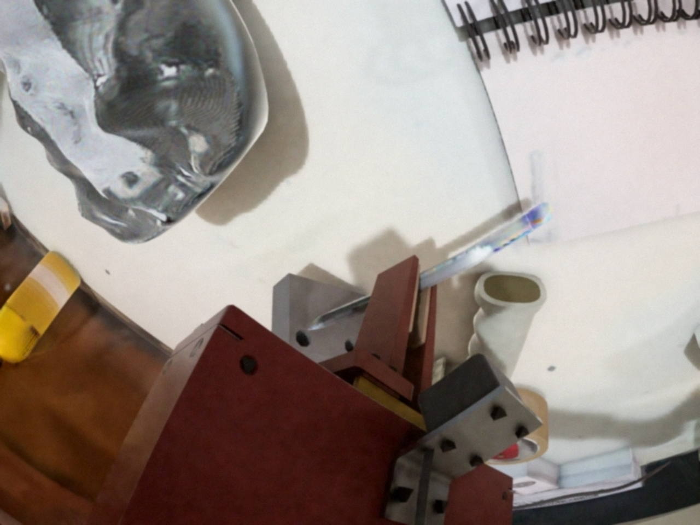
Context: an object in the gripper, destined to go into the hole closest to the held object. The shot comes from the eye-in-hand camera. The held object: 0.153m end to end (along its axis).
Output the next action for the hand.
Tilt the object's tail end 4 deg up in the image and 3 deg towards the camera, pivoting on its leading end. Shift the object 0.0040 m down in the image and 0.0033 m towards the camera. Then guide it straight in.
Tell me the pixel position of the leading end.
(307, 328)
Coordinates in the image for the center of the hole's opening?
(303, 338)
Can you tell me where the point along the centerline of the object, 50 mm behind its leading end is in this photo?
(364, 302)
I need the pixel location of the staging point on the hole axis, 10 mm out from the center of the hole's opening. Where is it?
(312, 333)
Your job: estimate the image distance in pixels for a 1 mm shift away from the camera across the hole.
1.3
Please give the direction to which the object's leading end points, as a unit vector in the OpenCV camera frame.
[-0.68, 0.40, 0.61]
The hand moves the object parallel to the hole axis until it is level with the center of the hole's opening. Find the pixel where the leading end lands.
(304, 330)
